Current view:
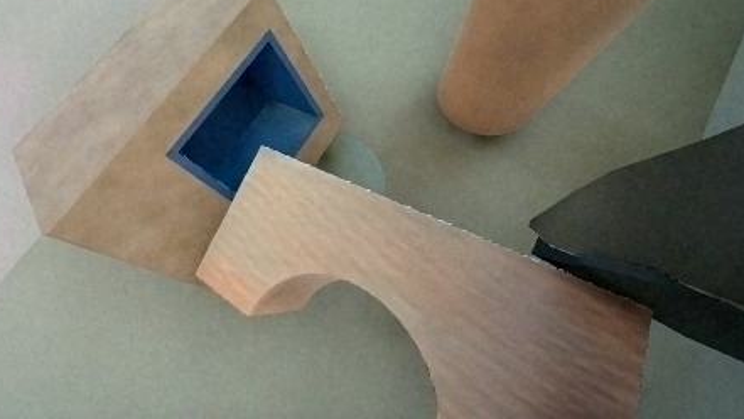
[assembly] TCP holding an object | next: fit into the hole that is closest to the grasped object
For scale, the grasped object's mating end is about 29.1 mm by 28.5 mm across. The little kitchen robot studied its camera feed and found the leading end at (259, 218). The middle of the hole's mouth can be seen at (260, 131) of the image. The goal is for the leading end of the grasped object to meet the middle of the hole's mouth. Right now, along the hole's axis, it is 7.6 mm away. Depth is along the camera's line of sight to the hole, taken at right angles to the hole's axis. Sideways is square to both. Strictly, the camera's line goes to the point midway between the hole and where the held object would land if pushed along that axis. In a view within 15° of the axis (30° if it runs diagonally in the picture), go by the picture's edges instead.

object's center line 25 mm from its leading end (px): (355, 272)
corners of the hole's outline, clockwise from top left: (268, 40), (318, 116), (253, 207), (177, 152)
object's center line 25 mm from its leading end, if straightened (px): (342, 285)
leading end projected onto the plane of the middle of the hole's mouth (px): (240, 203)

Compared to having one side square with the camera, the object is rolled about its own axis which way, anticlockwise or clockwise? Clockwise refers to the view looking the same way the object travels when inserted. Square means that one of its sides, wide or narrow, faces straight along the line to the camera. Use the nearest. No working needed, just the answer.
anticlockwise

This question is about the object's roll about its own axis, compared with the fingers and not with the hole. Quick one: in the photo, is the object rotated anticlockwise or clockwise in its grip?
It's rotated clockwise in its grip.

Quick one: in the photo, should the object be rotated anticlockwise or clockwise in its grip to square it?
It should be rotated anticlockwise in its grip.

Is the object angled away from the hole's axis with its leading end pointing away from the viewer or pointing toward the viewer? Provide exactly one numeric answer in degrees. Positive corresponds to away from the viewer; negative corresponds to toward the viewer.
-9

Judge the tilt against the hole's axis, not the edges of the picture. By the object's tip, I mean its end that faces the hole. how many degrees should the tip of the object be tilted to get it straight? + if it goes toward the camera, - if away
-9°

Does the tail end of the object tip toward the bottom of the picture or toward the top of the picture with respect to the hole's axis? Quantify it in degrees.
up, 7°

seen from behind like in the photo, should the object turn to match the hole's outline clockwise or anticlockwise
clockwise

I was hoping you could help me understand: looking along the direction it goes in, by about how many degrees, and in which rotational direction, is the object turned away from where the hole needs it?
7° counterclockwise
